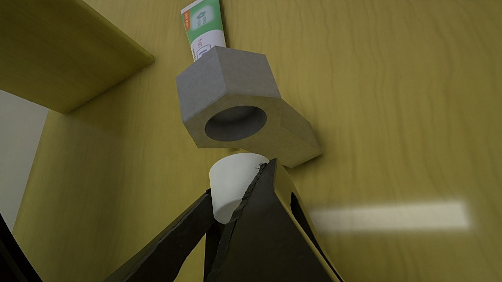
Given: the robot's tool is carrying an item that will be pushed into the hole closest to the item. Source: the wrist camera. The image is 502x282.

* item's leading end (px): (240, 170)
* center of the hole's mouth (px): (236, 125)
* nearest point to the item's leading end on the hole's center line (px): (246, 164)
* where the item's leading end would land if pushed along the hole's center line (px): (231, 132)

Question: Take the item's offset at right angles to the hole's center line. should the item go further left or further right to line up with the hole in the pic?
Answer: further right

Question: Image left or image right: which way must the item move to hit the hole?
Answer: Image right

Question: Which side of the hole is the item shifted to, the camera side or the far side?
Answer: The far side, 5 mm.

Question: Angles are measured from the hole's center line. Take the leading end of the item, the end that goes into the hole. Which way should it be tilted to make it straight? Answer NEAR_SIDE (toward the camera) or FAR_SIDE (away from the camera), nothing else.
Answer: NEAR_SIDE

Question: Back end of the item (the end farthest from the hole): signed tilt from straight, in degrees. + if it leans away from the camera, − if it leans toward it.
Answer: -10°

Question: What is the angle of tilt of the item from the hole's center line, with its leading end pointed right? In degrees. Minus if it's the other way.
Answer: +4

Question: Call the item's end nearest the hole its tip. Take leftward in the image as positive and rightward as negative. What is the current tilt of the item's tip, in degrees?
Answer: -4°
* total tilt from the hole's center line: 11 degrees
